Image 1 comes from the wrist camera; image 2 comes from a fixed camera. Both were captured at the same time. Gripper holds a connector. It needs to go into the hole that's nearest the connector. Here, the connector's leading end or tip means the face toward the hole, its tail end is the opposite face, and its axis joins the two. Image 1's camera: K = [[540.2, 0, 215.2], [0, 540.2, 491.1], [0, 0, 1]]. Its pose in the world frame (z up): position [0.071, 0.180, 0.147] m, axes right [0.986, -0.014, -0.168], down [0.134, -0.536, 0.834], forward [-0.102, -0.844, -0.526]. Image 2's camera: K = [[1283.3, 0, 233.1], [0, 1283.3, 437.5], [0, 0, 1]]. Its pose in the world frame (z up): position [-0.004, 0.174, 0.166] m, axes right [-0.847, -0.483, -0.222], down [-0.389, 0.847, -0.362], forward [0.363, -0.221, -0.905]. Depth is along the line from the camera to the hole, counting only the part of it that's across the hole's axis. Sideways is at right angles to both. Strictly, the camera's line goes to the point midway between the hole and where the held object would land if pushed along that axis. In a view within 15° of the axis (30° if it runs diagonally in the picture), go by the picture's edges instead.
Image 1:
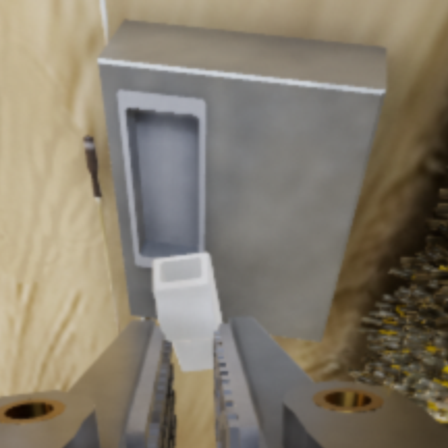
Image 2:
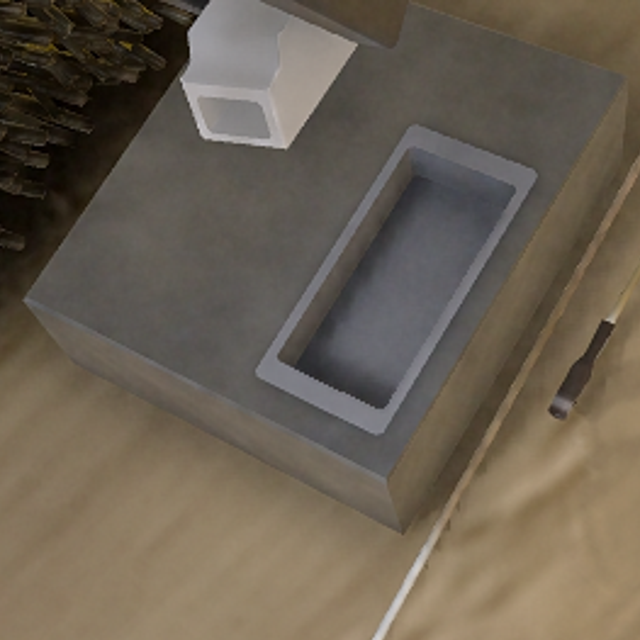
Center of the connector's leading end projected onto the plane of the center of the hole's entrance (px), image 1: (215, 228)
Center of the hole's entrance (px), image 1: (165, 194)
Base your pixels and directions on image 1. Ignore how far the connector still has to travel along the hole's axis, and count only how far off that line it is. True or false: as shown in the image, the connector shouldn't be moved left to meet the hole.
False
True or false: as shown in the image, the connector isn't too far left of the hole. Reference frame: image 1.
True
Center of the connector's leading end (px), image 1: (193, 304)
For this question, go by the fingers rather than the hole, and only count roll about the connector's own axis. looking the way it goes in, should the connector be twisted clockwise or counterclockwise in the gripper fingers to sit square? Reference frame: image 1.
clockwise
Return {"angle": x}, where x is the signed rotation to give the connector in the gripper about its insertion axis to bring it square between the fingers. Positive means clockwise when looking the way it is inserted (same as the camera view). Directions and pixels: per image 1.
{"angle": 8}
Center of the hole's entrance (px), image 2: (396, 272)
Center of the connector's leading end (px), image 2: (304, 59)
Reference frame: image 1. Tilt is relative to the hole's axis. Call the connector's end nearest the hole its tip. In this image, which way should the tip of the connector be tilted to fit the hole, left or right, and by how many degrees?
Right, 16 degrees
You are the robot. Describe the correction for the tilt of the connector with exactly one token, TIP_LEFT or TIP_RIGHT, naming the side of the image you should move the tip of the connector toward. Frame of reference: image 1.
TIP_RIGHT
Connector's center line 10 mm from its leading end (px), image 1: (195, 348)
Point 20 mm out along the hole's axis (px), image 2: (375, 176)
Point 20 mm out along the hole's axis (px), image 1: (143, 251)
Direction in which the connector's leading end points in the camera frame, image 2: [0.27, 0.62, 0.74]
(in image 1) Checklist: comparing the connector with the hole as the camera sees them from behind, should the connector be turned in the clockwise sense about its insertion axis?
Yes
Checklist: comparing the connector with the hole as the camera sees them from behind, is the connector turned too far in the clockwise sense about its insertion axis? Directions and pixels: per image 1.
No
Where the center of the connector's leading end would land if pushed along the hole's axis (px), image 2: (342, 196)
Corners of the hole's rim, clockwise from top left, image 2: (409, 144), (518, 187), (383, 411), (274, 359)
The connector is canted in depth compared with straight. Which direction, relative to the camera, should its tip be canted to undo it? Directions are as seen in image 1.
Away from the camera
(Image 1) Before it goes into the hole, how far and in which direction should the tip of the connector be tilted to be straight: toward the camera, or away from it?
9° away from the camera
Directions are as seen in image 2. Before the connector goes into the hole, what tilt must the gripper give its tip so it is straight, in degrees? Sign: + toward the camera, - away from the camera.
-18°
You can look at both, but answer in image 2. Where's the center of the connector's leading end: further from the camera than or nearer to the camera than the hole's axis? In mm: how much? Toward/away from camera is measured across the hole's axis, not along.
Further, 11.8 mm
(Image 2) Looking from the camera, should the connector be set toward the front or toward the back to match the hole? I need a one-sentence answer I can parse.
It should be set toward the front.
